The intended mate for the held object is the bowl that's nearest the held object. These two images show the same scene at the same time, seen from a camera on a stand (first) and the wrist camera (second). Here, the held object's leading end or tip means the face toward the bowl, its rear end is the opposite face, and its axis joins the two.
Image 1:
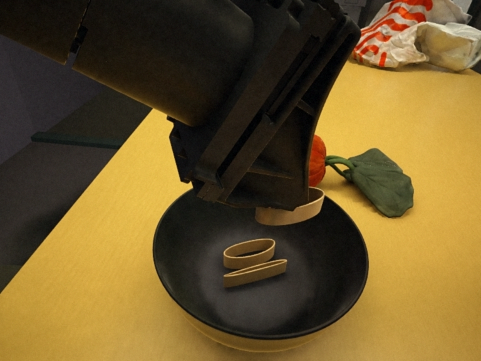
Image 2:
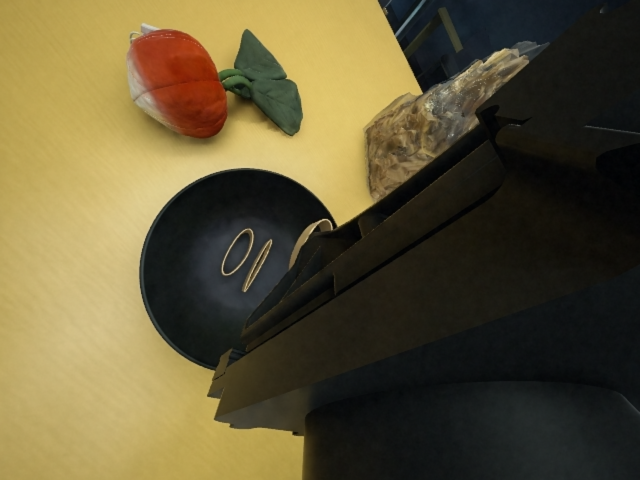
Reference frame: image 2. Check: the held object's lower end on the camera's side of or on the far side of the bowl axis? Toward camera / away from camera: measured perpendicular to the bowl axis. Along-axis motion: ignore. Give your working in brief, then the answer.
Image 2: leading end at [306, 250], bowl at [271, 261]
Image 1: leading end at [288, 213], bowl at [260, 232]
Let g be the gap along the axis, d the offset away from image 2's camera, and s the offset downward in image 2
s ≈ -1.4 mm
In image 2 it looks 27.7 mm out along the axis: 0.31 g + 0.95 d + 0.01 s = 27.7
In image 1 it looks 16.8 mm out along the axis: 0.71 g - 0.27 d - 0.65 s = 16.8
Solving: g = 29.8 mm, d = 19.5 mm
Answer: Far side
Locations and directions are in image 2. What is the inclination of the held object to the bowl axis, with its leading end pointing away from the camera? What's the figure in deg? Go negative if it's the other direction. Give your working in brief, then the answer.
If it were straight, the held object would be seen about 29° from end-on
It's seen about 30° from end-on
Its rear end leans 30 - 29 = 1° away from the camera, so its leading end points towards the camera
Answer: -1
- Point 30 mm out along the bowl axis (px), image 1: [264, 204]
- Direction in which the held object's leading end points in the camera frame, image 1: [-0.06, 0.80, 0.60]
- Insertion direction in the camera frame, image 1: [-0.05, 0.81, 0.58]
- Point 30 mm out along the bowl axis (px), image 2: [284, 258]
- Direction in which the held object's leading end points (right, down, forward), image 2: [-0.55, 0.15, 0.82]
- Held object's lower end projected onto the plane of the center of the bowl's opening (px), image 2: [291, 254]
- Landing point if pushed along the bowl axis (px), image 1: [283, 241]
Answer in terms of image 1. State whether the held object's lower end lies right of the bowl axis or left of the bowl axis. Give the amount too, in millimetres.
18.8 mm right
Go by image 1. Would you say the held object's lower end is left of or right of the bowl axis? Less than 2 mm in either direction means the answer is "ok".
Right
